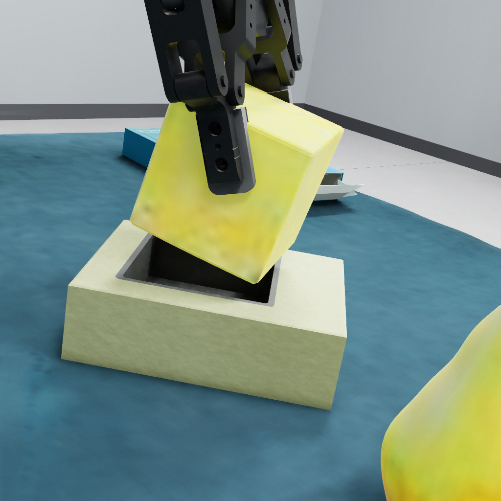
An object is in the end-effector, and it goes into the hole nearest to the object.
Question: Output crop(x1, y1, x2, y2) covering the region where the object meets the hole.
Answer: crop(60, 80, 370, 390)
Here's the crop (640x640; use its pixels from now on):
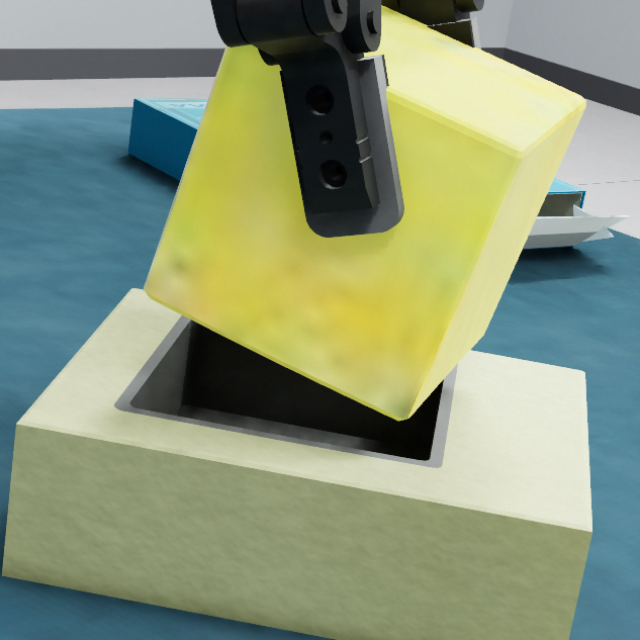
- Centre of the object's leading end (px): [321, 319]
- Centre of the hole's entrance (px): [299, 383]
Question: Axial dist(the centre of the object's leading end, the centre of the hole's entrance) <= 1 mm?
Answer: No
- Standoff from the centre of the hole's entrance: 18 mm
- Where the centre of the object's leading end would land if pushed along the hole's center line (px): [311, 386]
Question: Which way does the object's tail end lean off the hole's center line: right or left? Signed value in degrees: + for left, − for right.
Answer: -11
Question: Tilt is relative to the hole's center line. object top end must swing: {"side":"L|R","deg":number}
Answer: {"side":"L","deg":11}
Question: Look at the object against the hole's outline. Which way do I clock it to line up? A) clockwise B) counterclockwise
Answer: B
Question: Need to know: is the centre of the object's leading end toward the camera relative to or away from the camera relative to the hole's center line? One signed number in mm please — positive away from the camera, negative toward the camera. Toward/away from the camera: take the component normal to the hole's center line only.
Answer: -1
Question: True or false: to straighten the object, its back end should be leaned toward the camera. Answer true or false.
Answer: false
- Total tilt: 12°
